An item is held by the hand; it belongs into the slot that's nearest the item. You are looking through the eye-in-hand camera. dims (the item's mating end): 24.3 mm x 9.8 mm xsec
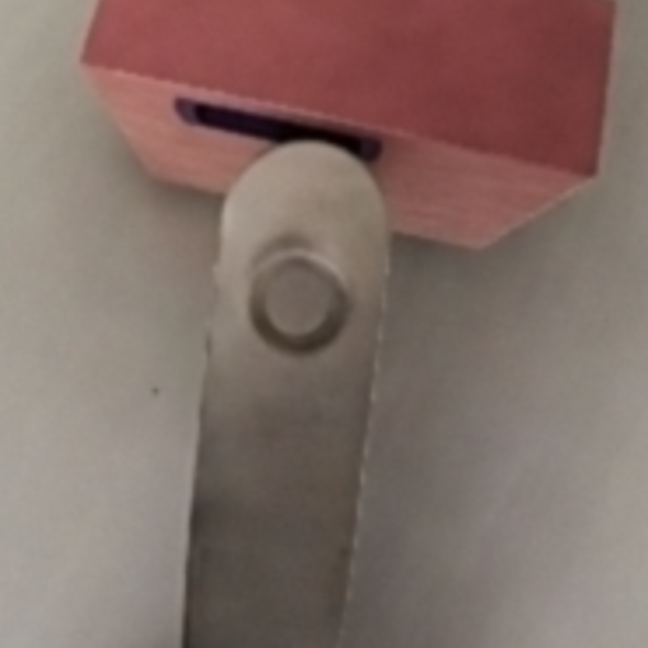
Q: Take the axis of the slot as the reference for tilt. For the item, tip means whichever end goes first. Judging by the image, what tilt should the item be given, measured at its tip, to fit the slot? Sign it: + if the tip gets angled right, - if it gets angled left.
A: 6°
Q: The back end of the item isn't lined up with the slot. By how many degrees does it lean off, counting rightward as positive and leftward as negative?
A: +6°
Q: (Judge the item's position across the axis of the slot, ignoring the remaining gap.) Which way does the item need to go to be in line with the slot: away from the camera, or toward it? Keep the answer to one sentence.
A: It needs to go away from the camera.
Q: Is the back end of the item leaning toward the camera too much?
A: No
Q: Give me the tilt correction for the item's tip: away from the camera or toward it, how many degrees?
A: Away from the camera, 5°
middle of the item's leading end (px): x=315, y=141
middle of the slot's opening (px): x=277, y=131
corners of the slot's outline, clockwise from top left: x=191, y=102, x=364, y=139, x=357, y=158, x=198, y=123
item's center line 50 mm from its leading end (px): x=278, y=483
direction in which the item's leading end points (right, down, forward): [0.11, -0.99, 0.12]
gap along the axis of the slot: 3 mm
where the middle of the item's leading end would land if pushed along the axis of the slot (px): x=319, y=125
